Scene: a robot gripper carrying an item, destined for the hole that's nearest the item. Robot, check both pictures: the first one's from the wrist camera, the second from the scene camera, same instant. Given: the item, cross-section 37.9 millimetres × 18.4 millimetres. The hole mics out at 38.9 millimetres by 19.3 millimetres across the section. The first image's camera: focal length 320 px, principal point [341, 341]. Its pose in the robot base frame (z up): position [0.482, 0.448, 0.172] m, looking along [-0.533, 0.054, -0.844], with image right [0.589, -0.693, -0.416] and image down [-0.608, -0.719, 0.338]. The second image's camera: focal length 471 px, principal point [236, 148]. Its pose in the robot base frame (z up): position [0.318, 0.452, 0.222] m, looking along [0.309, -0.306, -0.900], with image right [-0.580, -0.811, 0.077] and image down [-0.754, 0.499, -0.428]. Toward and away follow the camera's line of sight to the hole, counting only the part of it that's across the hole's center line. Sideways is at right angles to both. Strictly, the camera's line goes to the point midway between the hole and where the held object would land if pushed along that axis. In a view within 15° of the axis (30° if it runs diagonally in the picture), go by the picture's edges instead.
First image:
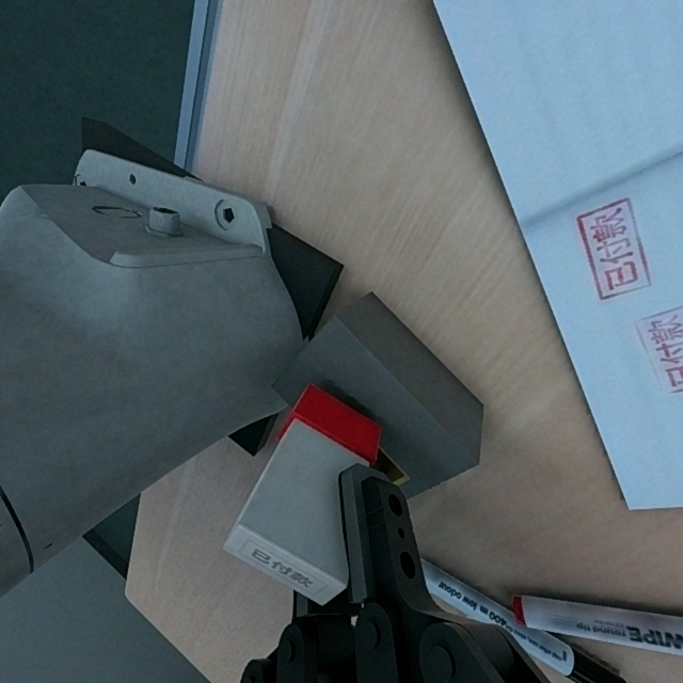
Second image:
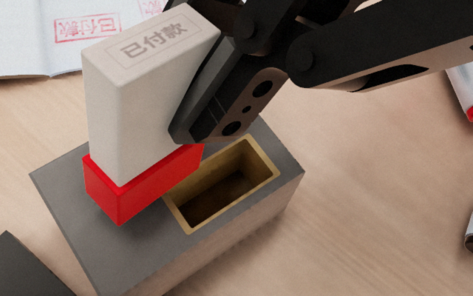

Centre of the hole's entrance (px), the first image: [364, 454]
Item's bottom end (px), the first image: [336, 417]
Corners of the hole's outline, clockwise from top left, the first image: [327, 434], [349, 416], [405, 475], [379, 490]
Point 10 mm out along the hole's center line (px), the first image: [357, 467]
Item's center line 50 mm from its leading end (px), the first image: [301, 515]
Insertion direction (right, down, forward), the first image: [0.42, -0.34, 0.84]
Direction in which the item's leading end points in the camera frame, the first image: [0.21, -0.43, 0.88]
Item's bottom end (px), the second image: [144, 179]
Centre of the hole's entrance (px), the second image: [219, 181]
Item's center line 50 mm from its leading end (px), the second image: [151, 83]
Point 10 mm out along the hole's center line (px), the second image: [221, 171]
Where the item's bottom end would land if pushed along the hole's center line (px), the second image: [147, 189]
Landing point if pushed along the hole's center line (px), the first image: [345, 405]

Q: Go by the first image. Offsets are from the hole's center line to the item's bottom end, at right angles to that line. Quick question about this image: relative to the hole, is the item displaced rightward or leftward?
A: It's displaced leftward.

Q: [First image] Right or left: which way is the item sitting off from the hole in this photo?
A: left

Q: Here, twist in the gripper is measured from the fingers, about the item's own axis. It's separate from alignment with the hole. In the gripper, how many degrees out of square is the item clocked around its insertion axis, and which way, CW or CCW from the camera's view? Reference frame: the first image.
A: 16° CCW

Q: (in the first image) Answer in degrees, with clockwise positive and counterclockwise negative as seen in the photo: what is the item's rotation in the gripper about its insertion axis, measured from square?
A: -16°

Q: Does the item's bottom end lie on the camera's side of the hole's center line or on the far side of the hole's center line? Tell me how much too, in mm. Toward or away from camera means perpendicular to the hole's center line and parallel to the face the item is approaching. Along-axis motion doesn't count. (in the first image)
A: Camera's side, 18.6 mm

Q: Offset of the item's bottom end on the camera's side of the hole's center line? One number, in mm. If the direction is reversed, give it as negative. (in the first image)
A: 18.6

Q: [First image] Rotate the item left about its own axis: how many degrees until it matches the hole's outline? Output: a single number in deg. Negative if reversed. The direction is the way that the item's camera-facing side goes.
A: -9

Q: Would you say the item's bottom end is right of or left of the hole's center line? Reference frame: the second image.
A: Left

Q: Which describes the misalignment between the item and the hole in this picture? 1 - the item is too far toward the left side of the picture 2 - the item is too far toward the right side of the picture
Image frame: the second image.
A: 1
